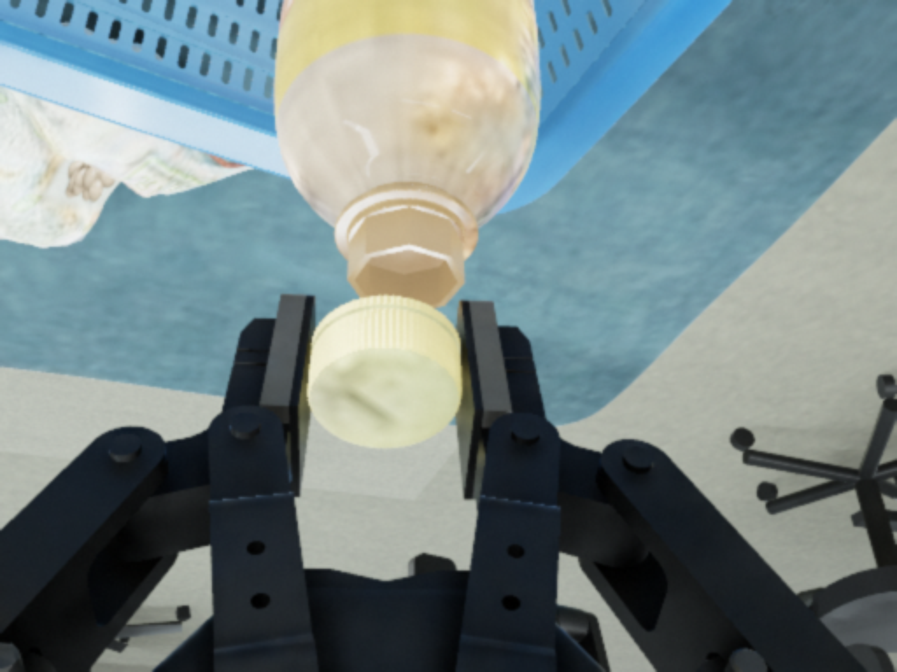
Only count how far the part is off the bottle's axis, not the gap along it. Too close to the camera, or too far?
Too close.
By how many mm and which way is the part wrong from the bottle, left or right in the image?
4.1 mm left
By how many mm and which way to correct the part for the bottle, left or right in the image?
4.1 mm right
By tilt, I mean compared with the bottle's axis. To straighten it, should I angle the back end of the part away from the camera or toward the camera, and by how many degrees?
Away from the camera, 14 degrees
